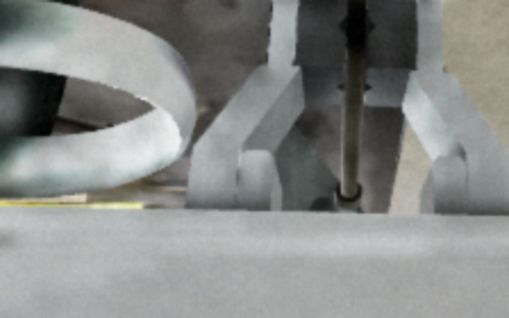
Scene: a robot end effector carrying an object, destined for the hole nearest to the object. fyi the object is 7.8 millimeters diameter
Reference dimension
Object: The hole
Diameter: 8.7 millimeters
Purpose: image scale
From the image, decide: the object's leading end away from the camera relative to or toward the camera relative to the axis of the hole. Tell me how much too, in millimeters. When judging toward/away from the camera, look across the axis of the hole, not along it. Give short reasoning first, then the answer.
Leading end at (348, 197), hole at (324, 210)
Gap along the axis ≈ 2.1 mm
Pushed straight in, it lands at (348, 200)
Its miss has a component of 10.9 px away from the camera
Scale that way ≈ 3.25 px/mm
Offset = 10.9 / 3.25 = 3.4 mm
Answer: 3.4 mm away
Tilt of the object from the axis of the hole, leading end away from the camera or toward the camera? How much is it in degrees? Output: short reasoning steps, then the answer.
If it were straight, the object would be seen about 21° from end-on
It's seen about 30° from end-on
Its back end leans 30 - 21 = 9° away from the camera, so its leading end points toward the camera
Answer: 9° toward
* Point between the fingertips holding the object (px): (356, 5)
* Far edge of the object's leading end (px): (348, 186)
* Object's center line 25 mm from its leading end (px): (350, 149)
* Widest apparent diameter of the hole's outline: 31 px
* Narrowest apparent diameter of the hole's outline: 28 px
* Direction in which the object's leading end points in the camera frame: [-0.07, 0.62, 0.78]
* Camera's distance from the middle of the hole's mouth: 19.8 cm
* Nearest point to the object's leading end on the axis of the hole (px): (324, 208)
